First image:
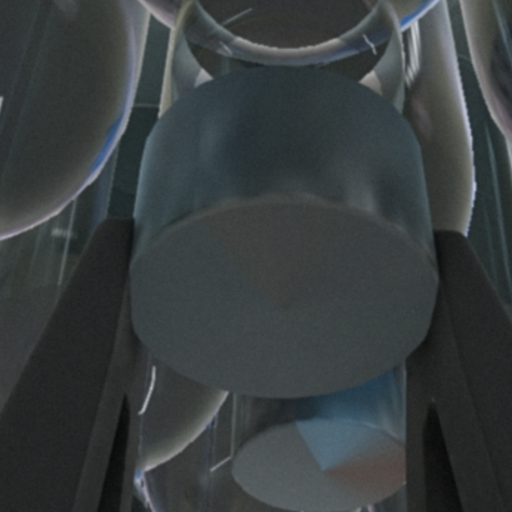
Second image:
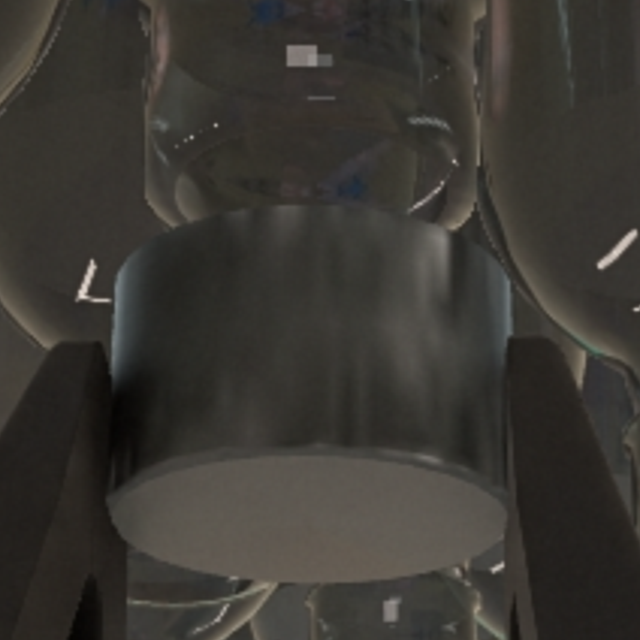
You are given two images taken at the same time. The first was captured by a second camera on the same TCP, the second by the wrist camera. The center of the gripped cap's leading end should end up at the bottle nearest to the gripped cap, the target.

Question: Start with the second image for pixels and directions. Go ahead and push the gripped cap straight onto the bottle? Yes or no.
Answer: No. Move the gripped cap 1.8 mm away from the viewer. Then slide it straight on.
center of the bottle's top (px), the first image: [287, 106]
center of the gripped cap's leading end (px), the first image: [282, 178]
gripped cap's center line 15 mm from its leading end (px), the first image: [282, 293]
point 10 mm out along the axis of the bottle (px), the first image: [287, 172]
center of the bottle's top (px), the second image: [311, 198]
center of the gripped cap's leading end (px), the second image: [313, 298]
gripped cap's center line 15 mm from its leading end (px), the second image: [311, 497]
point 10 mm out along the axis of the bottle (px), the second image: [310, 321]
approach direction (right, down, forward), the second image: [0.00, -0.93, 0.38]
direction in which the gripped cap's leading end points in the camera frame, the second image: [0.00, -0.93, 0.37]
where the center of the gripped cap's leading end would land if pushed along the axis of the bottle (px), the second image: [314, 186]
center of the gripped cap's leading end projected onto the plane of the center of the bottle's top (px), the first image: [283, 118]
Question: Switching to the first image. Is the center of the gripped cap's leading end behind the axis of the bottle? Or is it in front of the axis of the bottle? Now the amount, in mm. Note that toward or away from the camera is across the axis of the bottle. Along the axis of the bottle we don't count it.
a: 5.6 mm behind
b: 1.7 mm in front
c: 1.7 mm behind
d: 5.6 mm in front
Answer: c
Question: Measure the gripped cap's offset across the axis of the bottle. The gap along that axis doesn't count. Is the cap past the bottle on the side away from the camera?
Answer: Yes
